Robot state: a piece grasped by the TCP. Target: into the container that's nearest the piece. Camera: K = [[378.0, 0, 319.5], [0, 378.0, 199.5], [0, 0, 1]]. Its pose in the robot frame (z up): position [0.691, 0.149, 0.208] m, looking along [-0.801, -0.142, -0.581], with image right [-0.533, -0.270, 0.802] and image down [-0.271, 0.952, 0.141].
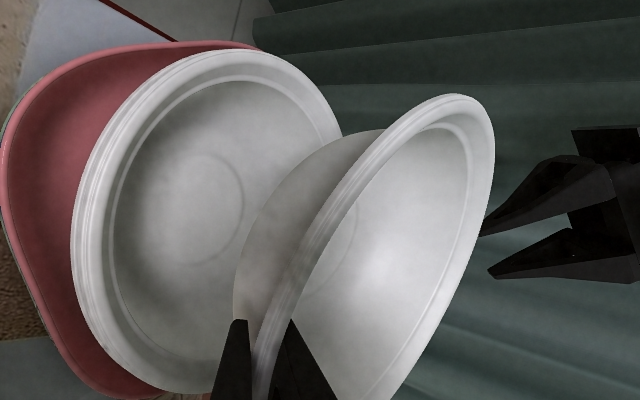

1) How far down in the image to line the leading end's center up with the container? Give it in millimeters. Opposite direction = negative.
-1.6
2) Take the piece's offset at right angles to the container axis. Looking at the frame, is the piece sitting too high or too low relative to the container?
Too low
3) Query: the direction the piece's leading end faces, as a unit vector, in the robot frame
[0.04, -0.23, -0.97]
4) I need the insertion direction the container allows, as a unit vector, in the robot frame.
[0.00, 0.00, -1.00]
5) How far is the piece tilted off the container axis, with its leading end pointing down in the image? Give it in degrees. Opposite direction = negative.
-13
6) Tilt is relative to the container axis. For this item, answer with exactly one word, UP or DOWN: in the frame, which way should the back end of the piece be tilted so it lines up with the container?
UP
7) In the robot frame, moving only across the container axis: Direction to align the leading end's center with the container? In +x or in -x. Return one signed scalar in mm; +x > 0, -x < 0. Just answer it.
12.5
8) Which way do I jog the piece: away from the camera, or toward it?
toward
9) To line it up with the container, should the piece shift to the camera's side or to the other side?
the camera's side
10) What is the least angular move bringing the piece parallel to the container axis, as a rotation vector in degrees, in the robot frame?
[13, 2, 0]
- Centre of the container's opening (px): (263, 225)
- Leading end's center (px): (314, 242)
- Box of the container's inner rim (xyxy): [102, 63, 346, 381]
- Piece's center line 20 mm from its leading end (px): (352, 264)
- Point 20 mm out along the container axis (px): (300, 234)
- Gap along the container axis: 18.4 mm
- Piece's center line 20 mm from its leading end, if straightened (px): (355, 252)
